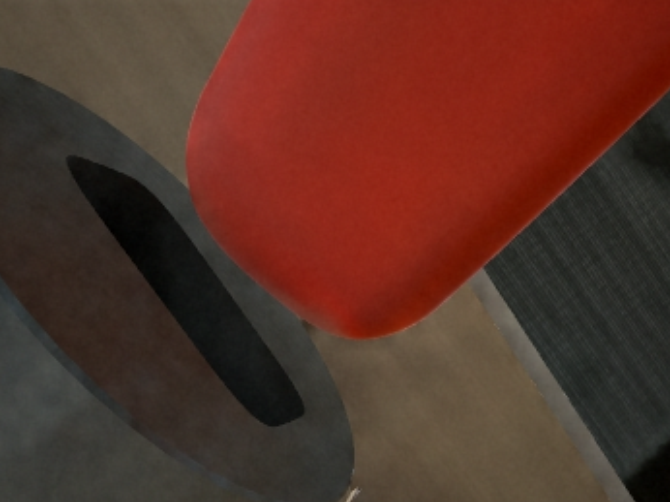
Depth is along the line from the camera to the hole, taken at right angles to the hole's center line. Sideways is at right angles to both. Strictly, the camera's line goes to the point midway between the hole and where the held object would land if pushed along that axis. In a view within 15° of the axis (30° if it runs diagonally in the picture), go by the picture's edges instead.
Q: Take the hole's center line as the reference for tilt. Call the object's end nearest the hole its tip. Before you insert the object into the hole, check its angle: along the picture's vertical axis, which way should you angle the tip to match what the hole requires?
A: Up

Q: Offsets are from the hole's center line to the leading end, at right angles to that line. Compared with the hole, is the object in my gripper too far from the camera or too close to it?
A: It's too far from the camera.

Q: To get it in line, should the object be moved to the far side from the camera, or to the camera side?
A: To the camera side, 3 mm.

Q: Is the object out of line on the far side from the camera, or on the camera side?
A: On the far side from the camera, 3 mm.

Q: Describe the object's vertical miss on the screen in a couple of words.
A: Too far down
